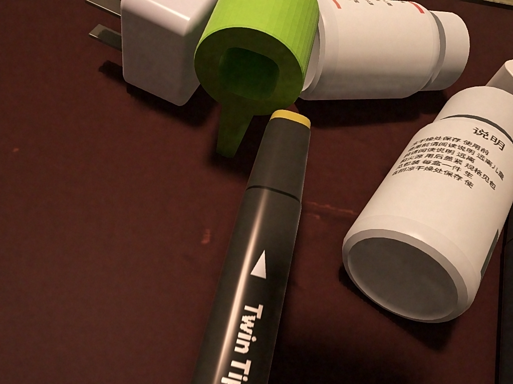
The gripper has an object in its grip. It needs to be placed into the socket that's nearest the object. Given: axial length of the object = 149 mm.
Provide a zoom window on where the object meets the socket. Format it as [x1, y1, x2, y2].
[210, 20, 490, 300]
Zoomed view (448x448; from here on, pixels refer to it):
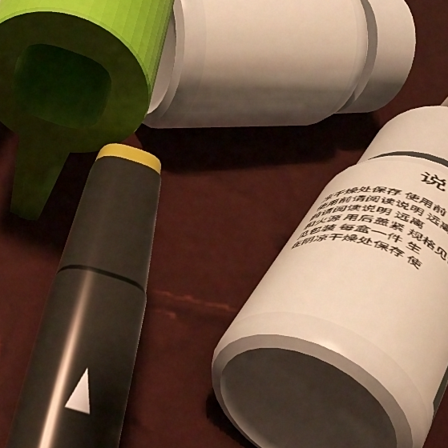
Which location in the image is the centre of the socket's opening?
(60, 88)
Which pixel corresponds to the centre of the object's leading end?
(127, 164)
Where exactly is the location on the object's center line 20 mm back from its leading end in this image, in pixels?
(104, 264)
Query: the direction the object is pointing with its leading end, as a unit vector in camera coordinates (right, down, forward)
[0.22, -0.85, 0.47]
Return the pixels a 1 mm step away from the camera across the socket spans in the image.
4.7
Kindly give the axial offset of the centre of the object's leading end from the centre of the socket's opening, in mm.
2.9
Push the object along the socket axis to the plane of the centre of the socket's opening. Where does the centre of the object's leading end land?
(130, 152)
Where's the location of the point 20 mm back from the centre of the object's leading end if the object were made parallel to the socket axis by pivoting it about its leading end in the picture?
(104, 256)
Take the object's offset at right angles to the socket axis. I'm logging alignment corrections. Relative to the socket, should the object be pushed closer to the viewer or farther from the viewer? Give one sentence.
It should be pushed closer to the viewer.
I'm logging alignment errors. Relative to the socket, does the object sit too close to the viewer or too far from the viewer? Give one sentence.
It sits too far from the viewer.
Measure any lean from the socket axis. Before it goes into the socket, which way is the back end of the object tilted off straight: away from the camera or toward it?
The back end is tilted 6° away from the camera.
